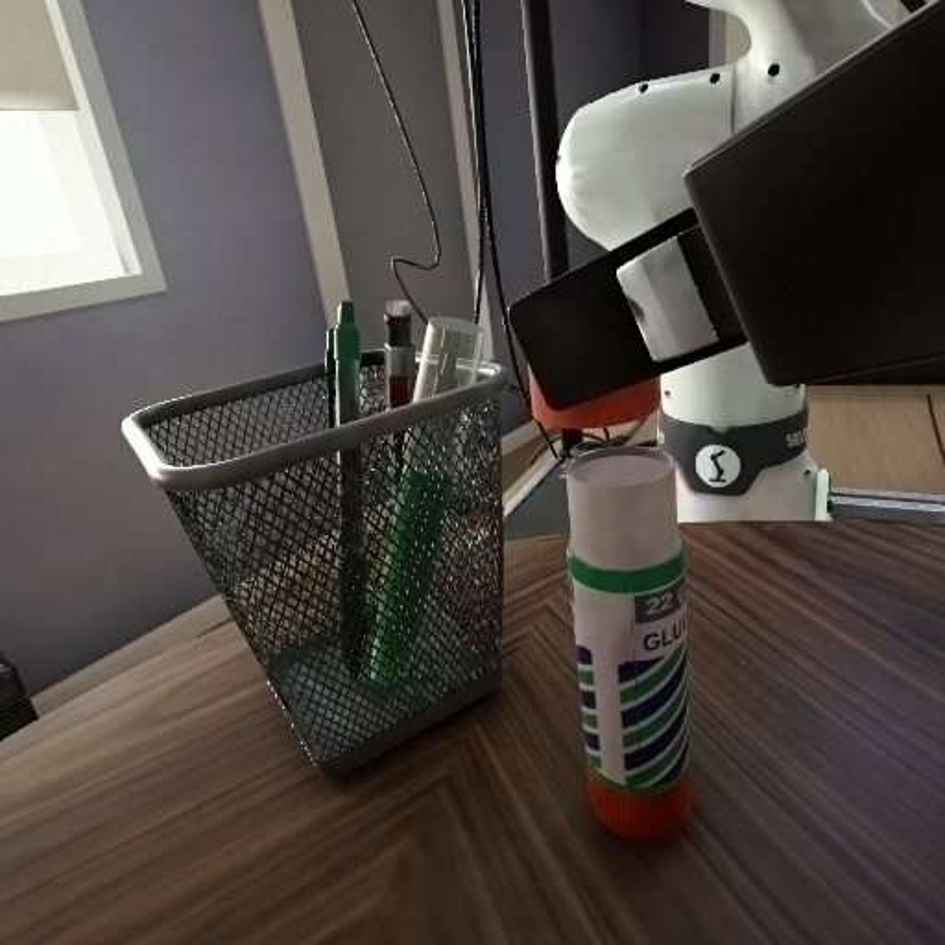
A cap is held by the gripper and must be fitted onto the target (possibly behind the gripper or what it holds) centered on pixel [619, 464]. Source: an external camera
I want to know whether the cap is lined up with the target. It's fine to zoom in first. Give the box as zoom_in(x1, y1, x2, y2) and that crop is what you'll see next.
zoom_in(460, 320, 720, 580)
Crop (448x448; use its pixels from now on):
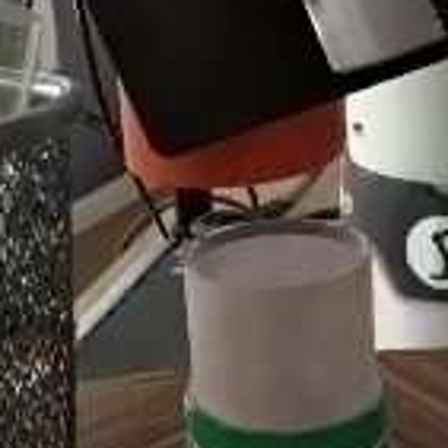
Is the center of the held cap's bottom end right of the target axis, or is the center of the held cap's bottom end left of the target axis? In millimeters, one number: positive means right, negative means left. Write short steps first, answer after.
Leading end at (234, 154), target at (275, 250)
Gap along the axis ≈ 12.9 mm
Pushed straight on, it lands at (241, 252)
Its miss has a component of 34.4 px left
Scale that way ≈ 8.1 px/mm
Offset = 34.4 / 8.1 = 4.2 mm
Final answer: -4.2
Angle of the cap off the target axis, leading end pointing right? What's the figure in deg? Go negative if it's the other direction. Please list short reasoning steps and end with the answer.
Leading end at (234, 154)
10 mm back along its center line: (228, 74)
If it were straight, that would be at (228, 74)
The difference has a component of 0.1 px left
At about 8.55 px/mm, that's 0.1 / 8.55 = 0.0 mm
Its upper end leans asin(0.0 / 10) = 0° that way
Final answer: 0
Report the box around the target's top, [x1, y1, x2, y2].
[183, 218, 372, 287]
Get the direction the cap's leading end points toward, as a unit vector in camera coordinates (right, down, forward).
[0.14, 0.92, 0.36]
